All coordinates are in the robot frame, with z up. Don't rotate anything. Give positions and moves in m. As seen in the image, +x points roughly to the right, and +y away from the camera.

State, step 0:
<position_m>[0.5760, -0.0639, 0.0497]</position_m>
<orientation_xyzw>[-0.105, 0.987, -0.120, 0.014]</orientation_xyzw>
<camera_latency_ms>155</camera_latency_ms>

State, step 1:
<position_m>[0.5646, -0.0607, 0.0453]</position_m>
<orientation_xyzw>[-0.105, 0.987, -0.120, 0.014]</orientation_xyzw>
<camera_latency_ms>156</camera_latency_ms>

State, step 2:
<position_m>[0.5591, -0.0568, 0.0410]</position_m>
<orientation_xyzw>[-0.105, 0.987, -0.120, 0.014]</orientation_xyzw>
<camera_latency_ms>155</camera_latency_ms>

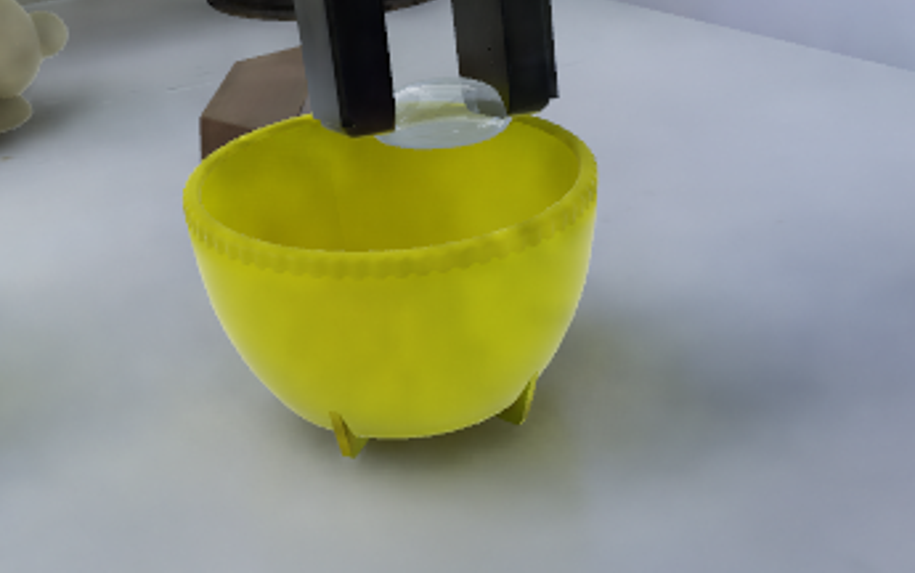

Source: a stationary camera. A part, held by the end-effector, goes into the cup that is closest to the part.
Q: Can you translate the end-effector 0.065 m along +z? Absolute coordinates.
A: [0.5591, -0.0568, 0.1060]
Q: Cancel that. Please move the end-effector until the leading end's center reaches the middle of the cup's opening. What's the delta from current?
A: [-0.0077, -0.0010, -0.0036]
